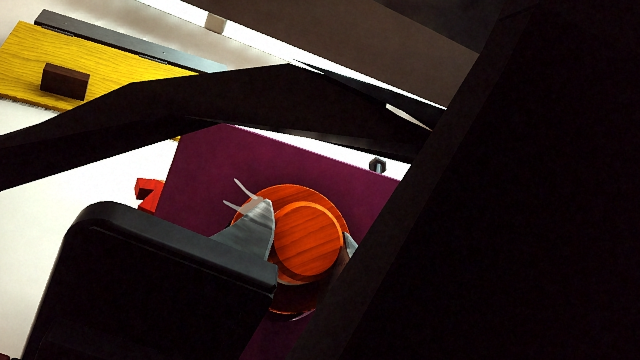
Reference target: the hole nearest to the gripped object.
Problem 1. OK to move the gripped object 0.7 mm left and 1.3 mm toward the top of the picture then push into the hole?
Not yet. That move goes the wrong way. Swing the gripped object's rear end 3 deg left, pivoting on its leading end. Shift the gripped object 0.7 mm left and 1.3 mm toward the bottom of the picture. Then guide it straight in.
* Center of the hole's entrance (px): (279, 258)
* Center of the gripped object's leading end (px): (289, 248)
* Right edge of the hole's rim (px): (337, 261)
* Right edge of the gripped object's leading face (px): (348, 252)
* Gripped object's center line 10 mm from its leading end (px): (300, 243)
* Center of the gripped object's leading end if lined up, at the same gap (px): (286, 253)
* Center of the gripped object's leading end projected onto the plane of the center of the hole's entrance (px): (281, 254)
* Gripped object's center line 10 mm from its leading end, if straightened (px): (298, 242)
